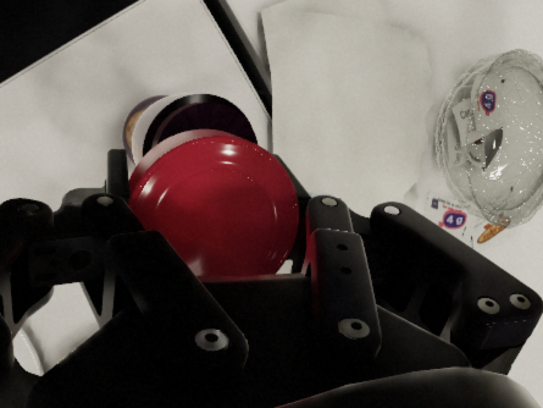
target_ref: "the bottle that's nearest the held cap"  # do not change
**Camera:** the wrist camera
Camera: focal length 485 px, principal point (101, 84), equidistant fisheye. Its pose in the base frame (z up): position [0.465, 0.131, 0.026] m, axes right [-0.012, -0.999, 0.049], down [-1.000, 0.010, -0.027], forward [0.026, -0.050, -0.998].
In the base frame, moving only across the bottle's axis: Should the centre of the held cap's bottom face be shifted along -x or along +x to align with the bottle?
+x
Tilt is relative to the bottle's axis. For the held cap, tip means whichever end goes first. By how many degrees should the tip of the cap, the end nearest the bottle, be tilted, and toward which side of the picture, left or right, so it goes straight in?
4° to the left
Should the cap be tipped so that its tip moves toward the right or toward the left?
Its tip should move toward the left.
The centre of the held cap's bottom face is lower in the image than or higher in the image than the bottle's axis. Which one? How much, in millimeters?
lower, 11.6 mm
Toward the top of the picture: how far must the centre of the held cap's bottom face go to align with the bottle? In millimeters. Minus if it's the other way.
11.6
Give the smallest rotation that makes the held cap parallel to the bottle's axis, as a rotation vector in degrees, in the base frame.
[4, 2, 0]
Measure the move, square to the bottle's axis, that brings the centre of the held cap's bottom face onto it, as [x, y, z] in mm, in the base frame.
[11.5, -11.9, 0.0]
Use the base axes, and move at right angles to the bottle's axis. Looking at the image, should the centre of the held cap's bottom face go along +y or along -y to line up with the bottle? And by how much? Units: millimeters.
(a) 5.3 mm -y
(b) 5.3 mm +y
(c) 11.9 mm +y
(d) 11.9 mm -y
d
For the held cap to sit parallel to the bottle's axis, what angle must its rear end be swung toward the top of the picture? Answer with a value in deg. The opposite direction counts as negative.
2
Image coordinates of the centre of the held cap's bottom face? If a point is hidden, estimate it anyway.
(201, 207)
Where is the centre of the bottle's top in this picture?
(208, 156)
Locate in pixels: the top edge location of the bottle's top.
(209, 101)
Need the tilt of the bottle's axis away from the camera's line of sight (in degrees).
17 degrees
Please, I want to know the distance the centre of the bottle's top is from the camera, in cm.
19.0 cm
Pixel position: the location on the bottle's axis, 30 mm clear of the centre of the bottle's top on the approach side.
(232, 167)
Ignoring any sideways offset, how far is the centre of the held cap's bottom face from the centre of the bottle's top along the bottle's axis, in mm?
35.3 mm
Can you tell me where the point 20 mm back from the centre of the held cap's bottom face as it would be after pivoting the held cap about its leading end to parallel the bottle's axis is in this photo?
(219, 222)
